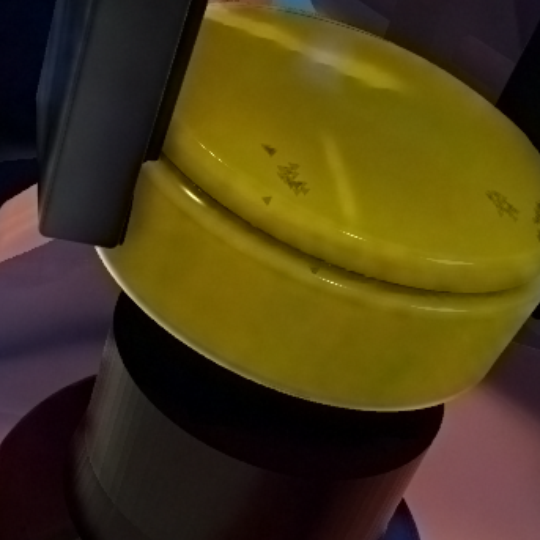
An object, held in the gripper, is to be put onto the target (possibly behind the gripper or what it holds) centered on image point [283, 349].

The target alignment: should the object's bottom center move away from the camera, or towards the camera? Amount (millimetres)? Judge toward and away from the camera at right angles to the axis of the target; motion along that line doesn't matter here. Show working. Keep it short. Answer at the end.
Bottom at (300, 251), target at (283, 349)
Gap along the axis ≈ 7.6 mm
Pushed straight on, it lands at (276, 314)
Its miss has a component of 29.9 px away from the camera
Scale that way ≈ 6.25 px/mm
Offset = 29.9 / 6.25 = 4.8 mm
=> Towards, 4.8 mm
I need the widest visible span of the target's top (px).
350 px
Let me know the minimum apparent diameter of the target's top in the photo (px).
210 px
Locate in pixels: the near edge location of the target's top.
(241, 462)
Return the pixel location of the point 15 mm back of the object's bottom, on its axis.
(365, 111)
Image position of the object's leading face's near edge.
(248, 379)
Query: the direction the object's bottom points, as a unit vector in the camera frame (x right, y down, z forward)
[-0.35, 0.74, 0.57]
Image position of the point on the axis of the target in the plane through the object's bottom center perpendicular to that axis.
(309, 285)
